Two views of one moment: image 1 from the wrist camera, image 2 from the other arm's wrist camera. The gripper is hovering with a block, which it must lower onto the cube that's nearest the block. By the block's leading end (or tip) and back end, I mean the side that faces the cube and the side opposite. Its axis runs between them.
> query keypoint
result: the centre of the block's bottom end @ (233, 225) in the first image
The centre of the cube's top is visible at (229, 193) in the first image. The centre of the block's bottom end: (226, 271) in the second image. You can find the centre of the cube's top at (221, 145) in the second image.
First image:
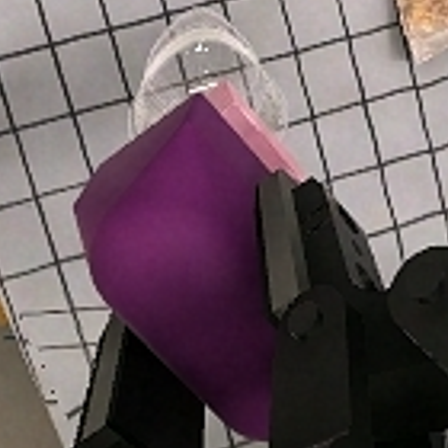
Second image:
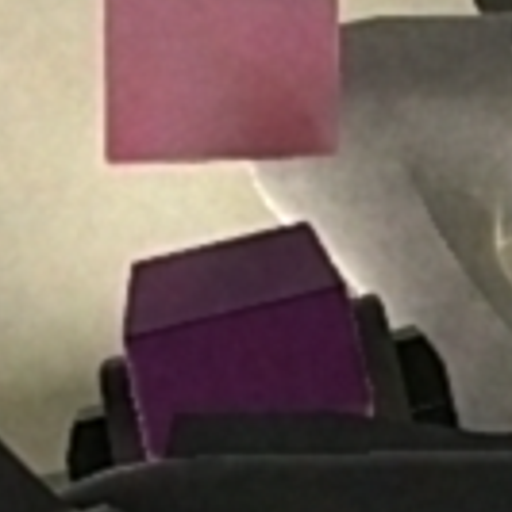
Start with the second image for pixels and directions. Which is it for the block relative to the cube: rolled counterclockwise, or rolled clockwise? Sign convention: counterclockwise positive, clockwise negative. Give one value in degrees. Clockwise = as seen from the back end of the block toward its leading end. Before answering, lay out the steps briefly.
Across its leading end, its midline runs from (124, 296) to (326, 246)
Matched to the cube, that would run from (124, 295) to (326, 247)
So it's rolled about 2° clockwise
So: -2
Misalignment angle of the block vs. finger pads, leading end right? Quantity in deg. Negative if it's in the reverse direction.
0
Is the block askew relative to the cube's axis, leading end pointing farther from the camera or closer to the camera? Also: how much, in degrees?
2° farther
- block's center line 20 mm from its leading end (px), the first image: (229, 283)
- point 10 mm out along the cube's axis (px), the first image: (231, 208)
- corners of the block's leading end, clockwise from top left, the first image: (93, 167), (201, 87), (365, 281), (262, 349)
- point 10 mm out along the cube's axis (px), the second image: (223, 210)
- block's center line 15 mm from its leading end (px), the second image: (247, 368)
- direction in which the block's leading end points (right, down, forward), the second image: [-0.21, -0.98, 0.02]
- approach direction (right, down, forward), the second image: [-0.02, -1.00, 0.01]
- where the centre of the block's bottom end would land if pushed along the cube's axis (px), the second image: (223, 145)
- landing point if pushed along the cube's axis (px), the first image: (228, 194)
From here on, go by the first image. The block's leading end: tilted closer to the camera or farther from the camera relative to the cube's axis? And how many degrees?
8° closer
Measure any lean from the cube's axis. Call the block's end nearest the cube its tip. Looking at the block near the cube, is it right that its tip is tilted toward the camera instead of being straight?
Yes
